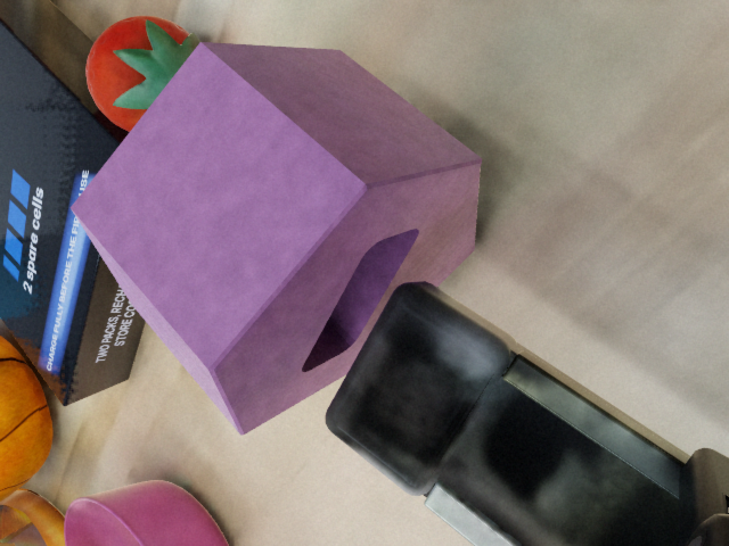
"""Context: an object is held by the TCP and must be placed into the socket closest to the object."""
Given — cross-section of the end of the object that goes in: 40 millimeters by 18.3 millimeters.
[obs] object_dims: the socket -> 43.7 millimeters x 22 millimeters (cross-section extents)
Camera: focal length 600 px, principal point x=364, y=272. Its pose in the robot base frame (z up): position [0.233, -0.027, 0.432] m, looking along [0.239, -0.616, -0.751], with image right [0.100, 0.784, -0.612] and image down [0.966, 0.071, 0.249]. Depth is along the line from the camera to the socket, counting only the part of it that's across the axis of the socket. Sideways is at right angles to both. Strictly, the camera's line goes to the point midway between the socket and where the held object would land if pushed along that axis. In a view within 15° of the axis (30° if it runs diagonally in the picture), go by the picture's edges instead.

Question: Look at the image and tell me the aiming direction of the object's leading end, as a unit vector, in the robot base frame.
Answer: [-0.50, -0.86, 0.09]
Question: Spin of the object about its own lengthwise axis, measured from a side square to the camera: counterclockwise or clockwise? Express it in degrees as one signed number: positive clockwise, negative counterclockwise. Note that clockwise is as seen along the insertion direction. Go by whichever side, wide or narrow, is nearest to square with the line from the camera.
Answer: -20
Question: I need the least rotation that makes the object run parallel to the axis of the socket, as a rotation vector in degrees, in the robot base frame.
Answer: [4, -3, -7]
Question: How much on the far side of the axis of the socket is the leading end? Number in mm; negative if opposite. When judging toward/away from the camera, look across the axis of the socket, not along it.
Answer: -0.3
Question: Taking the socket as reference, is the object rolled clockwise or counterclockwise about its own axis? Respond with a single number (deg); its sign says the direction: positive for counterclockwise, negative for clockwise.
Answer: -20
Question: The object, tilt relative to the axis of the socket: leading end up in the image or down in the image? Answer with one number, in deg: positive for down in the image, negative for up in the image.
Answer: 9
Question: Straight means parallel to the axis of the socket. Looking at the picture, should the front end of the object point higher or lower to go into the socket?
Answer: higher
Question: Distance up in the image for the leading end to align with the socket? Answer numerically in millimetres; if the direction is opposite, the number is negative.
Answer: 5.6
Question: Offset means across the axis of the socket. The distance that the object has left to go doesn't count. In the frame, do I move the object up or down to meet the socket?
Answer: up
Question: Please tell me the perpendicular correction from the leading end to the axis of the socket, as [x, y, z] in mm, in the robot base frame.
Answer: [-3.2, 2.4, -3.9]
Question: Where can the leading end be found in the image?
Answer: x=369, y=346
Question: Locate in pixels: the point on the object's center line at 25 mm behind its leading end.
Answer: x=458, y=410
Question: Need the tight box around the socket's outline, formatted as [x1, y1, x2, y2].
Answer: [297, 224, 425, 377]
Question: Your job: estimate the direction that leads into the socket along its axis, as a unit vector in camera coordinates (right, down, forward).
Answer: [-0.68, -0.64, 0.35]
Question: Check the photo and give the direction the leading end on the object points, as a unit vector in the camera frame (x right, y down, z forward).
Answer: [-0.78, -0.52, 0.35]
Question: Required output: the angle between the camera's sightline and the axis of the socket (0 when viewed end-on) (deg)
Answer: 71°
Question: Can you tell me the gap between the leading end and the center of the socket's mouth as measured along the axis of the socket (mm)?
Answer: 9.4 mm
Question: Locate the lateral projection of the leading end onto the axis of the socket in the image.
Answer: x=386, y=329
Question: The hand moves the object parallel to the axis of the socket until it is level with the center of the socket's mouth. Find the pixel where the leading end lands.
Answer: x=342, y=319
